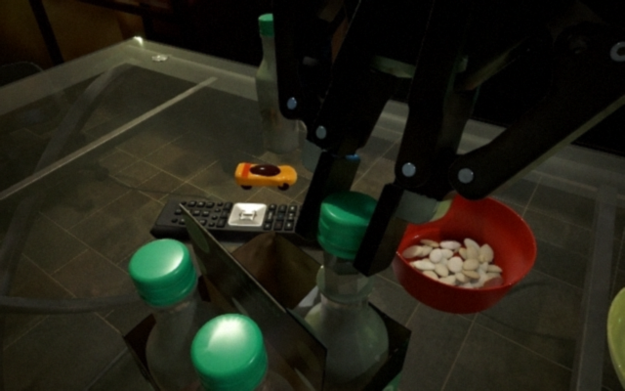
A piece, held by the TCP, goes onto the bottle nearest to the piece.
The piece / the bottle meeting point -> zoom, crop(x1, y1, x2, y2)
crop(280, 160, 400, 280)
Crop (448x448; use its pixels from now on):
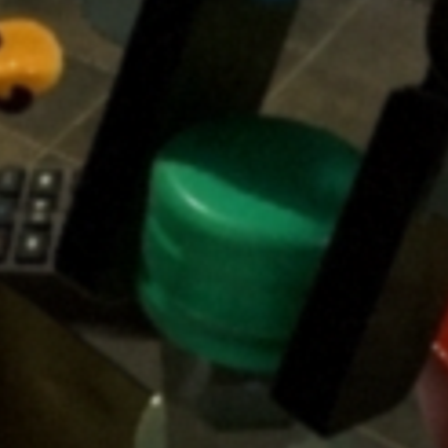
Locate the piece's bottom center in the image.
(250, 296)
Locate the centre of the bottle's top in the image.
(245, 364)
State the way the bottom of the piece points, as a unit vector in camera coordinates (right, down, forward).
[-0.11, 0.84, 0.52]
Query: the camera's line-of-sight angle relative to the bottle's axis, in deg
41
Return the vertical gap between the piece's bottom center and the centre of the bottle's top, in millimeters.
11.6
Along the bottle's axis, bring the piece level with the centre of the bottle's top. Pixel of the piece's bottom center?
(248, 366)
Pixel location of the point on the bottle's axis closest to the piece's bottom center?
(248, 294)
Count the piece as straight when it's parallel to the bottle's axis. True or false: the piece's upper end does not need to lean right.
true
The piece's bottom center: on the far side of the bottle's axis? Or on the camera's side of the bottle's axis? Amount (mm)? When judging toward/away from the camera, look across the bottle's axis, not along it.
0.2 mm to the camera's side
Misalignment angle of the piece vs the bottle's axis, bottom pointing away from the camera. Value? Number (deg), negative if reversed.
-9
